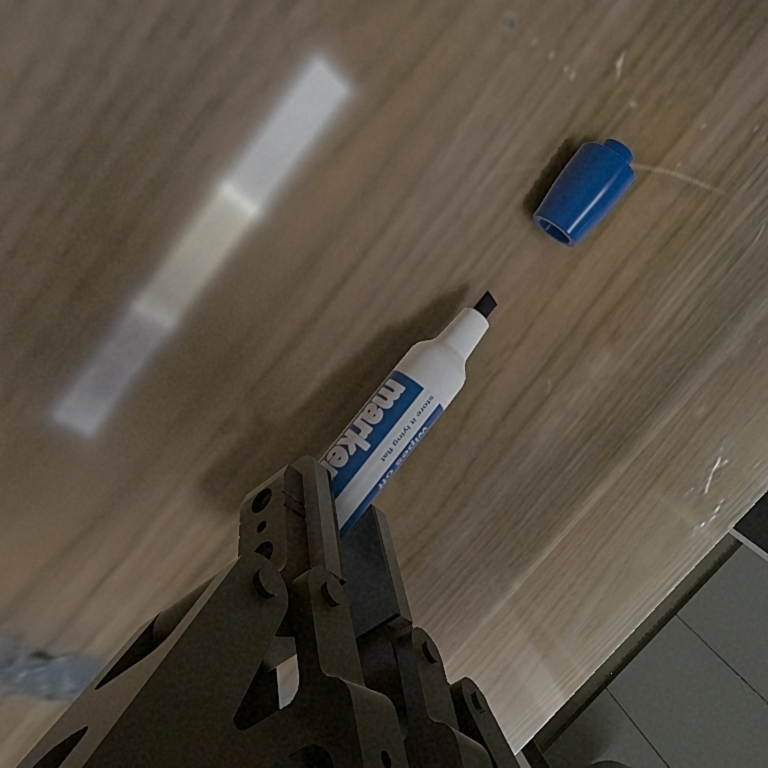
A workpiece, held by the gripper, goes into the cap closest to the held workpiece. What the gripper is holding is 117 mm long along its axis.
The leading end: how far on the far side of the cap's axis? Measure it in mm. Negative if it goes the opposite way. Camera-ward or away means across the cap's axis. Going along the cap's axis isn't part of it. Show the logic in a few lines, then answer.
Leading end at (492, 292), cap at (553, 231)
Gap along the axis ≈ 24.6 mm
Pushed straight in, it lands at (547, 223)
Its miss has a component of 3.0 px nearer to the camera
Scale that way ≈ 0.9 px/mm
Offset = 3.0 / 0.9 = 3.3 mm
So: -3.3
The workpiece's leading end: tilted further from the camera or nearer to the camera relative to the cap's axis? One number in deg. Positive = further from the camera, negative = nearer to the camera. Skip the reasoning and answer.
+17
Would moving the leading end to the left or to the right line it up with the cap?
Right
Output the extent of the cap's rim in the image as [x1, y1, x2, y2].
[538, 219, 569, 243]
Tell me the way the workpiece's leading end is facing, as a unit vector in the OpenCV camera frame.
[0.62, -0.77, 0.15]
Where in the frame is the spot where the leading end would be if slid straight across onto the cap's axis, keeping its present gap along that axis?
(499, 299)
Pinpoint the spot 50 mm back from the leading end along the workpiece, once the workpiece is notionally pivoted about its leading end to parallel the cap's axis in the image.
(387, 425)
